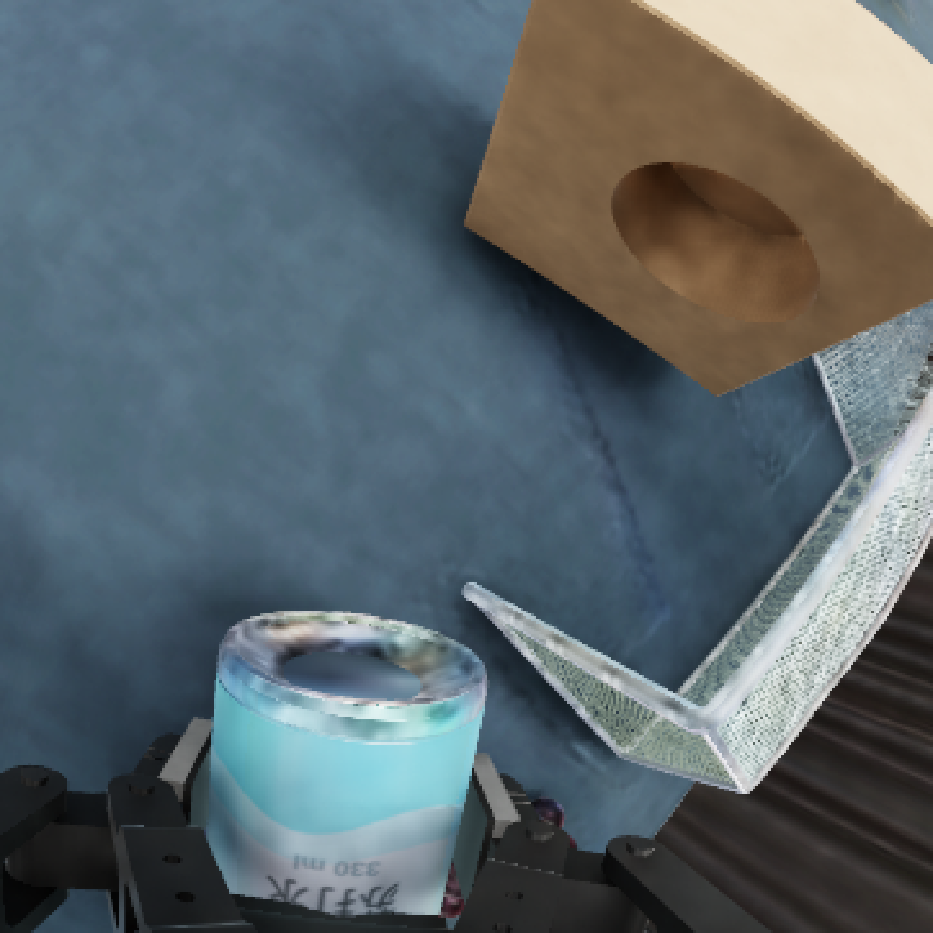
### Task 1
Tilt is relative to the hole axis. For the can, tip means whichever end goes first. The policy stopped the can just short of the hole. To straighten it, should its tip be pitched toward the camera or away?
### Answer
Its tip should be pitched away from the camera.

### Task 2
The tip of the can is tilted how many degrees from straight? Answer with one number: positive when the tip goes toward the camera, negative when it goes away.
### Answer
+15.4°

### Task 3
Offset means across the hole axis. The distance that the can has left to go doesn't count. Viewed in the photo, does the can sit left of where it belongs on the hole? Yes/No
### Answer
Yes

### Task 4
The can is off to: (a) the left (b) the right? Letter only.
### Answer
a

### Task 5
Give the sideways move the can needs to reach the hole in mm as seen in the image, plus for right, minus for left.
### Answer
+21.1 mm

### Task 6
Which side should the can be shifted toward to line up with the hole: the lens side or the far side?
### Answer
the far side

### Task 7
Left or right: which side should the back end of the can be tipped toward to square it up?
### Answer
Left
